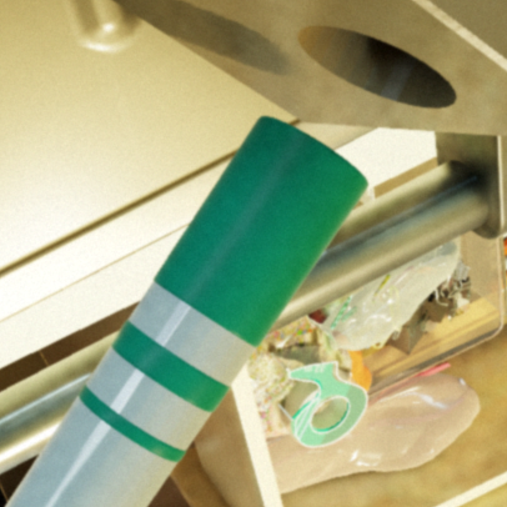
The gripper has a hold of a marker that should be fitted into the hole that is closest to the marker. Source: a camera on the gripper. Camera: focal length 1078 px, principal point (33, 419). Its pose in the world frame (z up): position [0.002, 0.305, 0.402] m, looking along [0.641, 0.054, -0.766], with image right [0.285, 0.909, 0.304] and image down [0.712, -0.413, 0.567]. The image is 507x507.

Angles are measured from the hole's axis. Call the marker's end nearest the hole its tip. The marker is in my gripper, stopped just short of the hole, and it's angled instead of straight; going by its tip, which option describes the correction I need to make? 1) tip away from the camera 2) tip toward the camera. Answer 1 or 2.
1
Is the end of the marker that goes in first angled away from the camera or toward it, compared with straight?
toward
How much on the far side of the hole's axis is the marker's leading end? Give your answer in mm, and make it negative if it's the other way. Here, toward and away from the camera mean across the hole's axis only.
9.9
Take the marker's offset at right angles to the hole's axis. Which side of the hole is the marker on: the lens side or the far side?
the far side
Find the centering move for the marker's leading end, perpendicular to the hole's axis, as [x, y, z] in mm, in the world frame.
[-5.5, -1.1, 8.4]
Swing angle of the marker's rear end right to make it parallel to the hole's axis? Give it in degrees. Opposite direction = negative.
7
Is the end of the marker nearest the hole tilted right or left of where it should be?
right
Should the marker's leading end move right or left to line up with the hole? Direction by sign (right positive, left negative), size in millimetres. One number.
1.8
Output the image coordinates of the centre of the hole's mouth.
(375, 68)
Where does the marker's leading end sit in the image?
(314, 150)
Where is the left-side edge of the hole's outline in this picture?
(297, 34)
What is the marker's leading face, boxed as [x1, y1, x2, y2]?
[260, 114, 370, 185]
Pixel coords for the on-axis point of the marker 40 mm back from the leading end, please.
(118, 442)
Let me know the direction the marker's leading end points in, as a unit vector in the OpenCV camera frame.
[0.54, -0.82, -0.19]
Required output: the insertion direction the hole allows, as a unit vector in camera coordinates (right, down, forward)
[0.43, -0.89, -0.12]
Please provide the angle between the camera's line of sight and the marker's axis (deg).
81°
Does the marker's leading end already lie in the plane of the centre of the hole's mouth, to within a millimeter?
no
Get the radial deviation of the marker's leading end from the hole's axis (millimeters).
10.1 mm
